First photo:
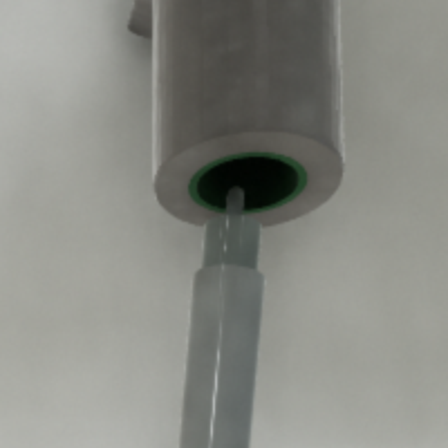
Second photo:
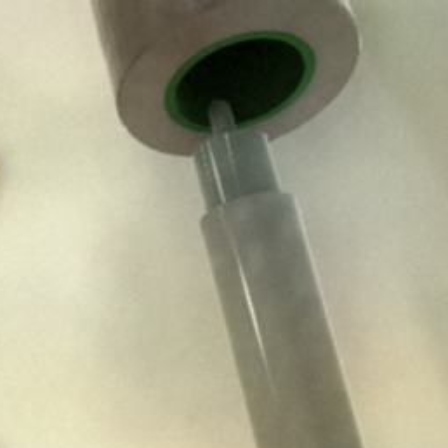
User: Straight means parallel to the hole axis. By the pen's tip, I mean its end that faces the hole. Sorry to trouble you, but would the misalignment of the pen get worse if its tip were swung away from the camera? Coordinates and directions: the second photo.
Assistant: No
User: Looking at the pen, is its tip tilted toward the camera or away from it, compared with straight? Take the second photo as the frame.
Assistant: toward
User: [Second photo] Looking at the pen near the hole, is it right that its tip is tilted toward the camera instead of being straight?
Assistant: Yes
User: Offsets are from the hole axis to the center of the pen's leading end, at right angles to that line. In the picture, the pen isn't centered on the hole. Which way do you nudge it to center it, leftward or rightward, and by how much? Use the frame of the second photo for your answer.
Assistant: Rightward, 3.3 mm
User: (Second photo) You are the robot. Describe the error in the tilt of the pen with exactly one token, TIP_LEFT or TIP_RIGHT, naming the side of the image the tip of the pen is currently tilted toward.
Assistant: TIP_RIGHT
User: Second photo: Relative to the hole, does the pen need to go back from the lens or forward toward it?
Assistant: Back from the lens, 1.6 mm.
